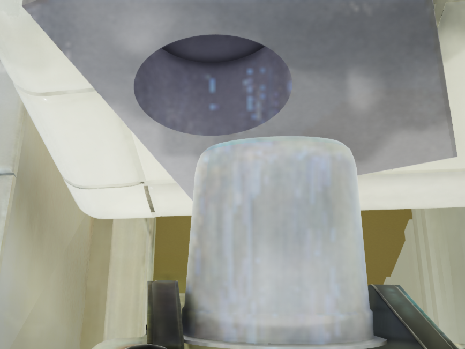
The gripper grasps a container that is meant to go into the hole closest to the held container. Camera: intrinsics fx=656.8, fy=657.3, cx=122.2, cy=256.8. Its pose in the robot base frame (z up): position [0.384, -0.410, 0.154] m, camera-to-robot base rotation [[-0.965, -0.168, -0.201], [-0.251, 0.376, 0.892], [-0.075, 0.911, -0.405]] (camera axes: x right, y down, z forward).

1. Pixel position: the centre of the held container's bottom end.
(273, 149)
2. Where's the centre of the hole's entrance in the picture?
(211, 90)
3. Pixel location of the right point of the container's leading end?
(349, 147)
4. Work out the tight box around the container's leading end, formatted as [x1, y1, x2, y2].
[200, 134, 350, 160]
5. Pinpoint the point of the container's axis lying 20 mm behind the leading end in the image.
(273, 231)
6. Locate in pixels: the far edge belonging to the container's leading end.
(270, 160)
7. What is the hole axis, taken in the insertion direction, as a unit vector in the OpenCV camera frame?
[0.07, -0.91, 0.41]
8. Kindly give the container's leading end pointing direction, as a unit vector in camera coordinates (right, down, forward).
[0.00, -1.00, 0.01]
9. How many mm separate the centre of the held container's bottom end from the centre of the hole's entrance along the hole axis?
25.6 mm
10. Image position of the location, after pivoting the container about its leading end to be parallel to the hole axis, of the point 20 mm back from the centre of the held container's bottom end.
(275, 222)
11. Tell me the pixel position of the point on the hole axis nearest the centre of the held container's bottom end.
(209, 170)
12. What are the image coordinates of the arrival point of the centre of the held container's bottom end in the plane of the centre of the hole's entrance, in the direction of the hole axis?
(271, 65)
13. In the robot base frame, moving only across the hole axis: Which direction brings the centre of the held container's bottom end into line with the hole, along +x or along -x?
+x
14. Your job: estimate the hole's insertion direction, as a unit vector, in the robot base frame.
[0.00, 0.00, -1.00]
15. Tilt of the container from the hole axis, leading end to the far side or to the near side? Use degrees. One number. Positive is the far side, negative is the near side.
-24
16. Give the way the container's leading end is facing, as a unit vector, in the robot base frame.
[0.16, -0.36, -0.92]
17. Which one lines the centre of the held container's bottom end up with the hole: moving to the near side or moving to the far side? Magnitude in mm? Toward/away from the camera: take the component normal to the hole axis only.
Far side, 9.1 mm
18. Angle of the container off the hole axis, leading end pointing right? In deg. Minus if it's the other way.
0
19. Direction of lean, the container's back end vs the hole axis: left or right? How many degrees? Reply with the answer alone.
0°
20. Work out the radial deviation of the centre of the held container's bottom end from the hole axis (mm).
18.2 mm
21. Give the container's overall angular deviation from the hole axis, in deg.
24°
